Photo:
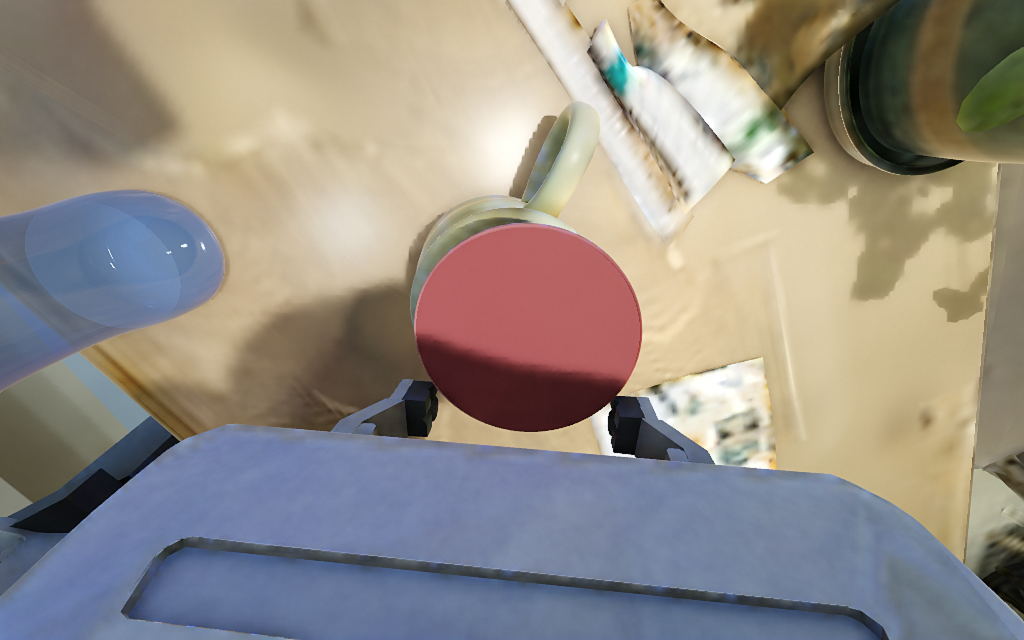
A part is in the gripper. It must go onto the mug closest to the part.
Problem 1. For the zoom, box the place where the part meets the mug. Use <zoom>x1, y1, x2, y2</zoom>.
<zoom>320, 130, 720, 530</zoom>
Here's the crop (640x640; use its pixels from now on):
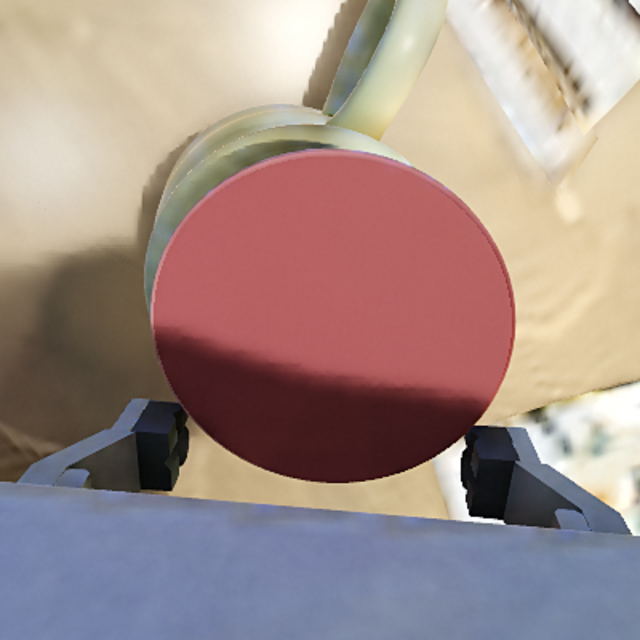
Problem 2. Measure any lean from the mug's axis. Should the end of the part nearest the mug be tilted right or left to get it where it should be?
left
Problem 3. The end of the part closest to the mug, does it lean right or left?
It leans right.
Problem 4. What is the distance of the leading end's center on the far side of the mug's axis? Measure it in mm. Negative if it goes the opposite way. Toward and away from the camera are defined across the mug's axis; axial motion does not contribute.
-3.8
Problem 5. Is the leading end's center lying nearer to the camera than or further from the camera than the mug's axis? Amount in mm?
3.8 mm nearer
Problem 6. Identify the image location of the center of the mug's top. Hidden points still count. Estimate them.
(308, 294)
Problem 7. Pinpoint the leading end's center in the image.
(329, 330)
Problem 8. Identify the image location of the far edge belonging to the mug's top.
(352, 414)
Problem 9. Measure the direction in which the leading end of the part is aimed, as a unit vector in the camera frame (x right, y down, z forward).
[0.08, -0.38, 0.92]
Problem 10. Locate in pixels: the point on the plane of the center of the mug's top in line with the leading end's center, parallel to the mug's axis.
(310, 281)
